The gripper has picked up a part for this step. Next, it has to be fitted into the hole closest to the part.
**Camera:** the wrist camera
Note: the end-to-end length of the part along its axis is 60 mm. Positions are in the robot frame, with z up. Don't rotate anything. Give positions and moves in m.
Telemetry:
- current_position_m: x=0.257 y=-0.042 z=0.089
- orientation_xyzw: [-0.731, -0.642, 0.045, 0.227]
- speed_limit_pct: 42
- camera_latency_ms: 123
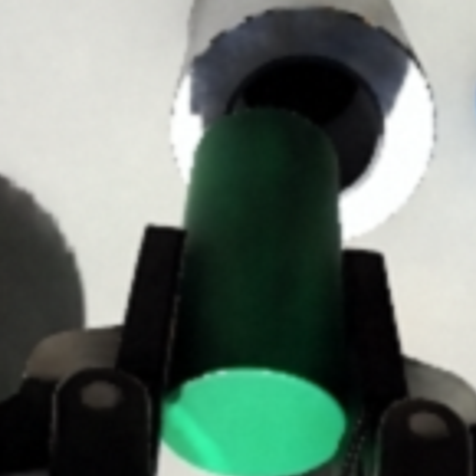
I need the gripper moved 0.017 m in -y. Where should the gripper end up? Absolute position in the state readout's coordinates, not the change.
x=0.257 y=-0.059 z=0.089
